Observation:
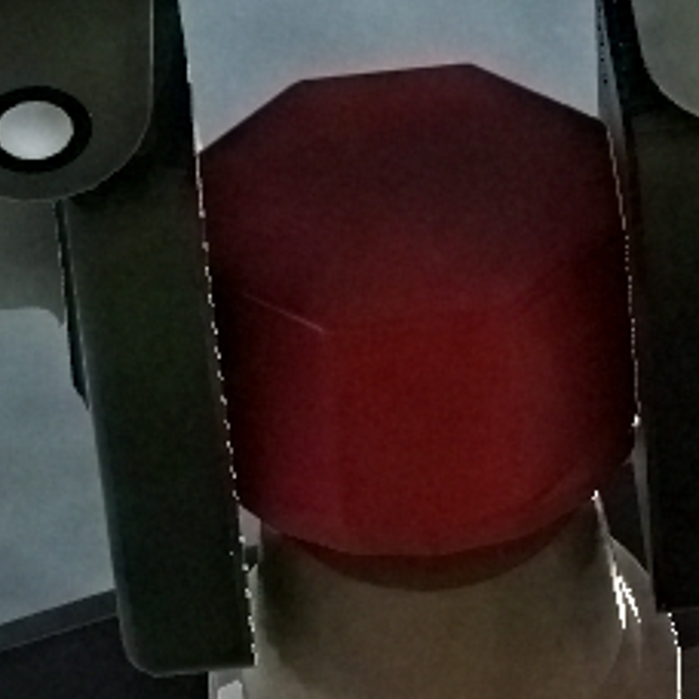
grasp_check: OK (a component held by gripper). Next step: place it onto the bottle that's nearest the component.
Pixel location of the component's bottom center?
(421, 418)
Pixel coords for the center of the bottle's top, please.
(426, 462)
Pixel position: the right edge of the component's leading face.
(644, 399)
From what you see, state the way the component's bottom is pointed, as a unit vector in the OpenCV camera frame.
[0.04, 0.76, 0.65]
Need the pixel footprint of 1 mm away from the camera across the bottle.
14.3
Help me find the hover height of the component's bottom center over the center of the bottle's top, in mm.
3.7 mm
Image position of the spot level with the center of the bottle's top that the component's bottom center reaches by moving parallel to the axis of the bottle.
(425, 462)
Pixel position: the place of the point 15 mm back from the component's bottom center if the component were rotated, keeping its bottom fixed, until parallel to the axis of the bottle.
(406, 236)
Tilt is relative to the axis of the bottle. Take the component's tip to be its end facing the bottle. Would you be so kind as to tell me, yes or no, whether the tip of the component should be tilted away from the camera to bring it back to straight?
Yes
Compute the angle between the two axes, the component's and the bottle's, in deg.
13.1°
